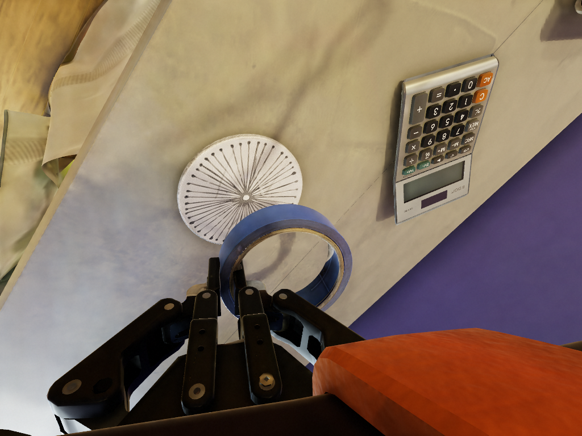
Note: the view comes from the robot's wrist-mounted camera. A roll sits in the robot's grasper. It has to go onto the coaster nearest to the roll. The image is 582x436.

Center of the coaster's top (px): (245, 198)
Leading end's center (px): (281, 258)
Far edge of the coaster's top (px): (266, 237)
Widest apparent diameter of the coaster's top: 129 px
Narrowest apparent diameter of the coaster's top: 105 px
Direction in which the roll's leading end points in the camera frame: [-0.24, -0.44, 0.87]
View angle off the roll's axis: 37°
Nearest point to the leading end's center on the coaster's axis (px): (264, 235)
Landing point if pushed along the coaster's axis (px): (261, 220)
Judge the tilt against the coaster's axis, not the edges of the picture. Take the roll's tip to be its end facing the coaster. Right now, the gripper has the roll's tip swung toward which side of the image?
Right
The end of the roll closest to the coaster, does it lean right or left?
It leans right.
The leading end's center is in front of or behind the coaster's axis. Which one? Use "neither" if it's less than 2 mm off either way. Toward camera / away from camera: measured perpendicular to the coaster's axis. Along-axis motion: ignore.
Behind
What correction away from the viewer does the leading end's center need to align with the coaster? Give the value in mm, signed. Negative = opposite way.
-30.5
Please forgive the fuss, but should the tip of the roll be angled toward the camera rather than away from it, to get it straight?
Yes
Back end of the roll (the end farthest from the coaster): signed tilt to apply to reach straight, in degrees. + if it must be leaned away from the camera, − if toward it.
14°
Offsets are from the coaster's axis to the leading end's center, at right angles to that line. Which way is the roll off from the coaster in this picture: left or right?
right
